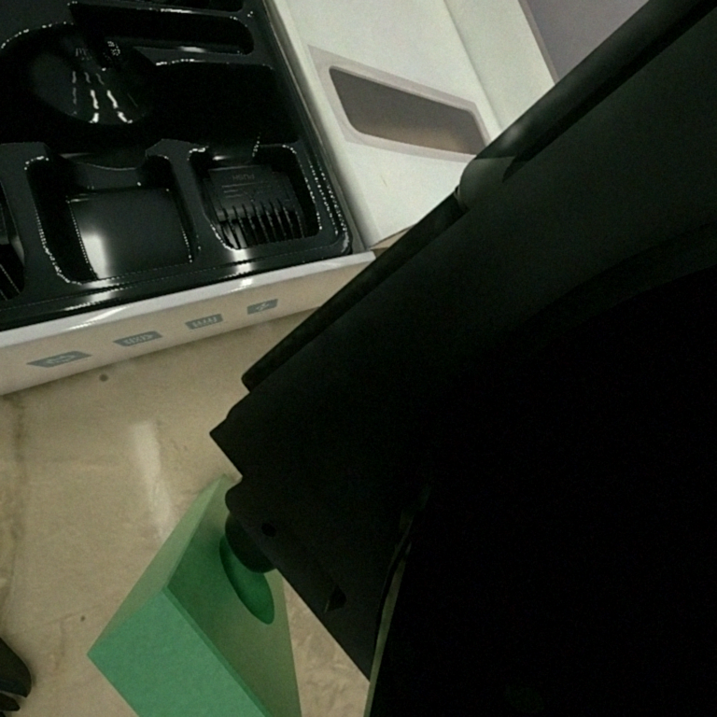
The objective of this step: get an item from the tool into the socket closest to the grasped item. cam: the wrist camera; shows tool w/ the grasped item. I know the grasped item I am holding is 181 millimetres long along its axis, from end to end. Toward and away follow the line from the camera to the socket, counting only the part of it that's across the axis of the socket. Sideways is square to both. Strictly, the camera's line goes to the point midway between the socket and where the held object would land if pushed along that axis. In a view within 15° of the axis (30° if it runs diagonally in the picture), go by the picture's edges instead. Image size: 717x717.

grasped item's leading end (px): (239,547)
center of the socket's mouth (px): (247,574)
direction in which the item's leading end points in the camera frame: [-0.76, 0.59, -0.28]
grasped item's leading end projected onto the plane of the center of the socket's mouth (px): (234,552)

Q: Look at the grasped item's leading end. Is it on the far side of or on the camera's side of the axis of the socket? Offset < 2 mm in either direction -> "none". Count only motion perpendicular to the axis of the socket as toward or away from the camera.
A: none

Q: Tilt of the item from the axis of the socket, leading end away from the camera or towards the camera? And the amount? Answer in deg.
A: 5 degrees away

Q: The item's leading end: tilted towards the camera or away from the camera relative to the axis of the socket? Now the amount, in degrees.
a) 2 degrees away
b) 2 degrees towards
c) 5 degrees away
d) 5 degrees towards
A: c

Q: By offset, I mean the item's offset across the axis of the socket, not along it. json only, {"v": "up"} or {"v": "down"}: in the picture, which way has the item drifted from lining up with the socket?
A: {"v": "up"}

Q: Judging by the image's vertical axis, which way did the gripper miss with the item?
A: Up
